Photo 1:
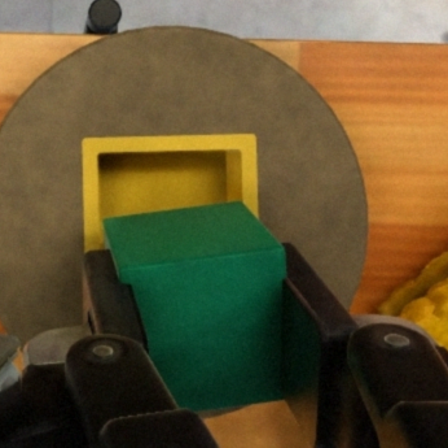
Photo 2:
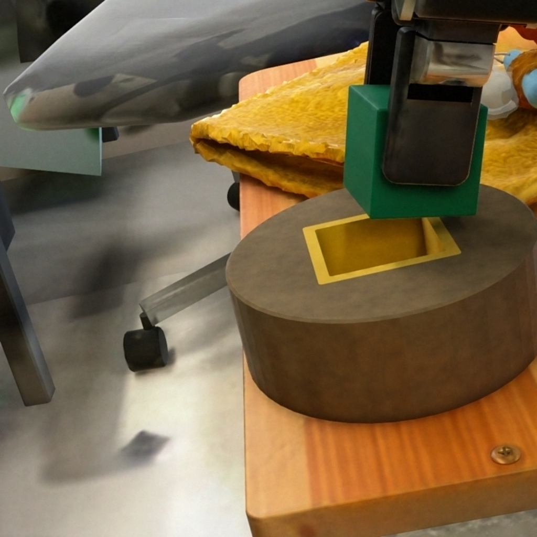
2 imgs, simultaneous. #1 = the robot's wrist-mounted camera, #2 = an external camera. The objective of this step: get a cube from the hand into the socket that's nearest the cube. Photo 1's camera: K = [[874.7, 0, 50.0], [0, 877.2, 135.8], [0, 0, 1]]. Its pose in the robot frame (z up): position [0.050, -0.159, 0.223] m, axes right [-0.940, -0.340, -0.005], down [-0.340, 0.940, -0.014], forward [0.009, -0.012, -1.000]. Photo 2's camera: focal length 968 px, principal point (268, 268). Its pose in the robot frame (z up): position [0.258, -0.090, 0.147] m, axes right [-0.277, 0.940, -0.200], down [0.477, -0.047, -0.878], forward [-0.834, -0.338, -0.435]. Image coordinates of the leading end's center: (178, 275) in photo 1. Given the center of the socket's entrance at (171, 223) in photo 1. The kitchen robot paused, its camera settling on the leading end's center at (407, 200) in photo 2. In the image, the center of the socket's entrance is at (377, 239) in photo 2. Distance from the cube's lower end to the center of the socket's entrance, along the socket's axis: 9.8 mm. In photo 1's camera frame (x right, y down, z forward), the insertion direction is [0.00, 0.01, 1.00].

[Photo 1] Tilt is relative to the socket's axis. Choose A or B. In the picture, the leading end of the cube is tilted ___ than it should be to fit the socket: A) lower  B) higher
B
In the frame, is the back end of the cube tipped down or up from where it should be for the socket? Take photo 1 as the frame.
down
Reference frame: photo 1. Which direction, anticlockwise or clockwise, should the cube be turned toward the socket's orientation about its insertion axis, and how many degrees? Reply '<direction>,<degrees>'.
clockwise,6
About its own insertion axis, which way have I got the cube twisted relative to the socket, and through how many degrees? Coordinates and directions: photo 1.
Counterclockwise, through 6 degrees.
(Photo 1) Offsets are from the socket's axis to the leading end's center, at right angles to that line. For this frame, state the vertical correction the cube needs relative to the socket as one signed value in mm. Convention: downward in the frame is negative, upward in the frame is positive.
+10.0 mm
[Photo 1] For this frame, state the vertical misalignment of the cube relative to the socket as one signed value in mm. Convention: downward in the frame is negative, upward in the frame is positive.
-10.0 mm
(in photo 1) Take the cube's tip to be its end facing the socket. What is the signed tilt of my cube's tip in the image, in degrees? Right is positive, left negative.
-3°
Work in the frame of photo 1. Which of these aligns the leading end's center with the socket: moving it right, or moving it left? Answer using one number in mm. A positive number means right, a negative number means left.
-0.1
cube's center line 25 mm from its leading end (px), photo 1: (203, 325)
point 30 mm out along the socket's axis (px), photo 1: (192, 236)
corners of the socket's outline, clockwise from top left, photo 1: (97, 152), (241, 149), (245, 293), (100, 297)
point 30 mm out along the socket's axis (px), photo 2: (359, 139)
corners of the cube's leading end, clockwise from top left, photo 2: (342, 185), (439, 182), (477, 216), (370, 220)
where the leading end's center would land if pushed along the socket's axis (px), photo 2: (411, 232)
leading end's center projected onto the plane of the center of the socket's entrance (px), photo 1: (171, 268)
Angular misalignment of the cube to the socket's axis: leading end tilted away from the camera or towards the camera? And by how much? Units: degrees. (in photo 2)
towards, 4°
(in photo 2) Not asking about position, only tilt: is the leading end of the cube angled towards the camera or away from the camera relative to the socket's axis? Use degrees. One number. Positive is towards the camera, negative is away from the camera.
4
